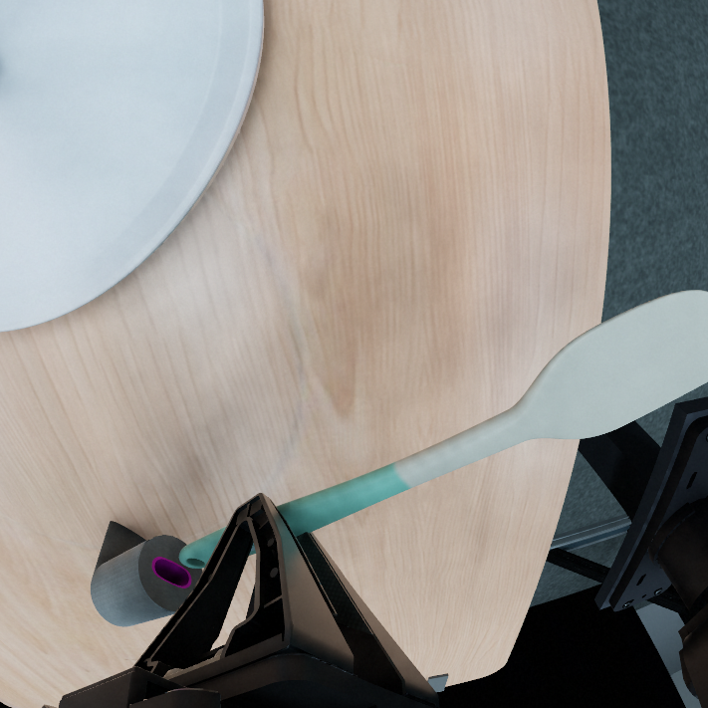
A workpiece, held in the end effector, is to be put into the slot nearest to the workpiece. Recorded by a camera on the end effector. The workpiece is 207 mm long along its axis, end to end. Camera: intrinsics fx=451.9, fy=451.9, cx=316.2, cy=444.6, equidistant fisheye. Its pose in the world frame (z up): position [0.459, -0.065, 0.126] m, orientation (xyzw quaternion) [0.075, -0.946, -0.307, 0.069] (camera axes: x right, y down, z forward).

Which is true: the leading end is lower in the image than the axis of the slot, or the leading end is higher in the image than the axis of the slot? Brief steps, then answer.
Leading end at [184, 561], slot at [172, 572]
Gap along the axis ≈ 8.2 mm
Pushed straight in, it lands at [174, 565]
Its miss has a component of 5.8 px toward the top of the picture
Scale that way ≈ 2.31 px/mm
Offset = 5.8 / 2.31 = 2.5 mm
Final answer: Higher
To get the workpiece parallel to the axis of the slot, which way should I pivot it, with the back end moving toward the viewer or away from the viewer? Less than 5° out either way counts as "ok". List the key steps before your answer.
If it were straight, the workpiece would be seen about 40° from end-on
It's seen about 40° from end-on
Its back end leans 40 - 40 = 0°
Final answer: ok
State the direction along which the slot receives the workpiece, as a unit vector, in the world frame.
[0.63, 0.75, -0.21]
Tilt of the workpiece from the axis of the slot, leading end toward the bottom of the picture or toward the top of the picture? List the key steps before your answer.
Leading end at [184, 561]
50 mm back along its center line: [270, 528]
If it were straight, that would be at [267, 524]
The difference has a component of 4.2 px toward the bottom of the picture
At about 2.83 px/mm, that's 4.2 / 2.83 = 1.5 mm
Its back end leans asin(1.5 / 50) = 2° that way, so its leading end points toward the top of the picture
Final answer: Up
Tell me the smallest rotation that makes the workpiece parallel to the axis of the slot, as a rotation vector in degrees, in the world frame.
[1, 0, 1]
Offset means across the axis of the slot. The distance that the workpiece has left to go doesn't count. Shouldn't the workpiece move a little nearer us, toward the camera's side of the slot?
Yes
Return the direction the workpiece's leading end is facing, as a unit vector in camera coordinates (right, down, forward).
[-0.78, 0.39, 0.48]
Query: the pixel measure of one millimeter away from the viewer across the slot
1.8
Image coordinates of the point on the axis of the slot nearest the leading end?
[182, 568]
